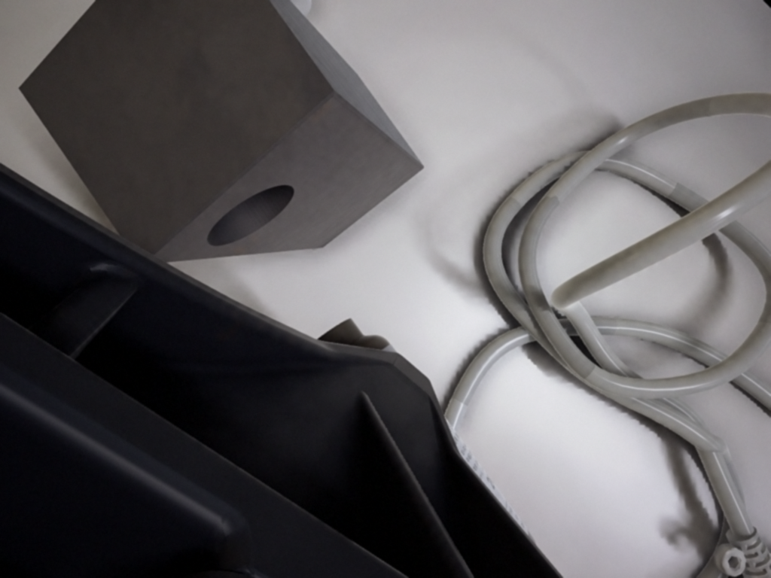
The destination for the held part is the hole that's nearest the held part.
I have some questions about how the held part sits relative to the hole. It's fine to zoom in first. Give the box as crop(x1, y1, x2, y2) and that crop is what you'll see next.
crop(100, 120, 400, 420)
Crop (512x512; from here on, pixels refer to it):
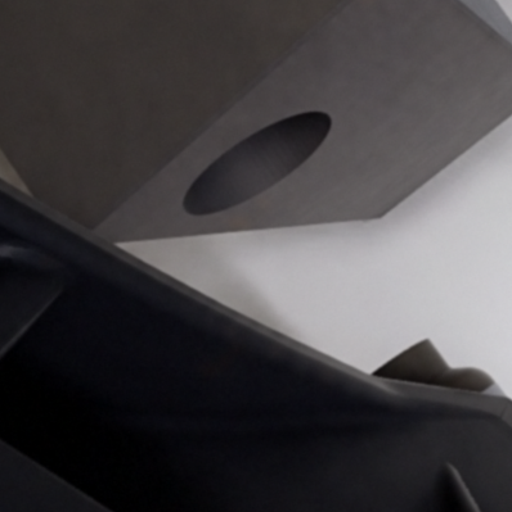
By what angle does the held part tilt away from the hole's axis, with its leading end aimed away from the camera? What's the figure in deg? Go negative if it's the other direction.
+4.4
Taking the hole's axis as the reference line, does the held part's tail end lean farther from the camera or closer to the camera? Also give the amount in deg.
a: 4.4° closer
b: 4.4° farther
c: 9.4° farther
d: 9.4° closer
a
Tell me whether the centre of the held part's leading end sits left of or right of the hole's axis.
Left
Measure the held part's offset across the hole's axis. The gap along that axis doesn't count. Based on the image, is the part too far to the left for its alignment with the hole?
Yes
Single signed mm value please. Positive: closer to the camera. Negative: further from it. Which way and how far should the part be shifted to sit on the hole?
-1.6
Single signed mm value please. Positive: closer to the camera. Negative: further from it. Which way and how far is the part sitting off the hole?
1.6
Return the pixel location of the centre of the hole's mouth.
(259, 164)
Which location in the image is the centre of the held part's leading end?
(384, 371)
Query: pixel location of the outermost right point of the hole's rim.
(331, 119)
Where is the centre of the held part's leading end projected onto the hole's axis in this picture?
(398, 362)
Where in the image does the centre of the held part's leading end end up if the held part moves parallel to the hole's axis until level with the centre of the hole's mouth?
(243, 171)
